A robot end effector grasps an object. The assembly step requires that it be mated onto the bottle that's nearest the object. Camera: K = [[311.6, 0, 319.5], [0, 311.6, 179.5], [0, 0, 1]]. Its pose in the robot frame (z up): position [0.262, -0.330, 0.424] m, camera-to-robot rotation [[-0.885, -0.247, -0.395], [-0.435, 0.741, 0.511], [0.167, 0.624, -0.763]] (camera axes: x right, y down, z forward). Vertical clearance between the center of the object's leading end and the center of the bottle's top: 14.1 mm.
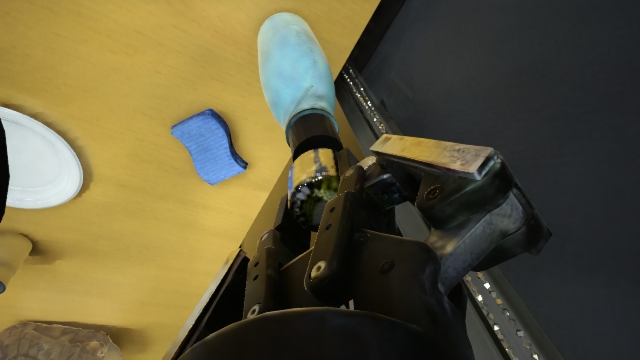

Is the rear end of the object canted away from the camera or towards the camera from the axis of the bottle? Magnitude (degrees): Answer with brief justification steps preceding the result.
If it were straight, the object would be seen about 40° from end-on
It's seen about 33° from end-on
Its rear end leans 40 - 33 = 7° towards the camera, so its leading end points away from the camera
Answer: 7° towards
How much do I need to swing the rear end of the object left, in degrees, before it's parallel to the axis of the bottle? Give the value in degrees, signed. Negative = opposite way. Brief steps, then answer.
Leading end at [321, 176]
20 mm back along its center line: [323, 196]
If it were straight, that would be at [327, 199]
The difference has a component of 2.7 px left
At about 1.81 px/mm, that's 2.7 / 1.81 = 1.5 mm
Its rear end leans asin(1.5 / 20) = 4° that way, so its leading end points right
Answer: -4
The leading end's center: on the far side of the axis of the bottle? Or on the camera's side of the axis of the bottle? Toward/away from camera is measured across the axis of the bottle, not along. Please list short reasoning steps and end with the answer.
Leading end at [321, 176], bottle at [319, 157]
Gap along the axis ≈ 14.1 mm
Pushed straight on, it lands at [317, 163]
Its miss has a component of 4.8 px away from the camera
Scale that way ≈ 1.26 px/mm
Offset = 4.8 / 1.26 = 3.8 mm
Answer: Far side
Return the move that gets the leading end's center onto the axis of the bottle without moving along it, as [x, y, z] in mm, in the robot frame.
[0.8, -4.2, 0.0]
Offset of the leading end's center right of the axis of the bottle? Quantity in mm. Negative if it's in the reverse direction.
-2.0
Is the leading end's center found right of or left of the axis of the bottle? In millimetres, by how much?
2.0 mm left
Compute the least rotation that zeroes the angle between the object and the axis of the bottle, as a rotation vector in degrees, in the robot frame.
[-3, -8, 0]
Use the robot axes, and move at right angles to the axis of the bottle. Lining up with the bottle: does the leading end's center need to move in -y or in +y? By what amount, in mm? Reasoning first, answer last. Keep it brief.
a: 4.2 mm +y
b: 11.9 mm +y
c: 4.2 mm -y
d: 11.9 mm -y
Move right ≈ 2.0 mm, along [-0.78, -0.63, 0.00]
Move away from the camera ≈ -3.8 mm, along [-0.63, 0.78, 0.00]
y: 2.0 × -0.63 + -3.8 × 0.78 = -4.2 mm
Answer: c
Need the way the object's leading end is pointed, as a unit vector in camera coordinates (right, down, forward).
[-0.07, -0.54, 0.84]
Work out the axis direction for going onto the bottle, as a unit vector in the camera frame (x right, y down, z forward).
[-0.17, -0.62, 0.76]
